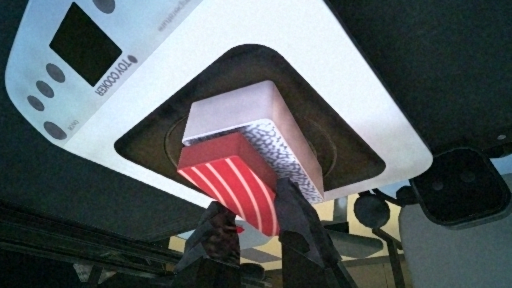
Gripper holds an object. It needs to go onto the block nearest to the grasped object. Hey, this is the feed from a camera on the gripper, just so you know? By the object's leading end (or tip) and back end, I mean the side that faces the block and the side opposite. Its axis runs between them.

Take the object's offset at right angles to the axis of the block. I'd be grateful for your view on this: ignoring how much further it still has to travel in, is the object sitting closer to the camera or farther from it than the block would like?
farther
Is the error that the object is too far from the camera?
Yes
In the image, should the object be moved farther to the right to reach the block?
Yes
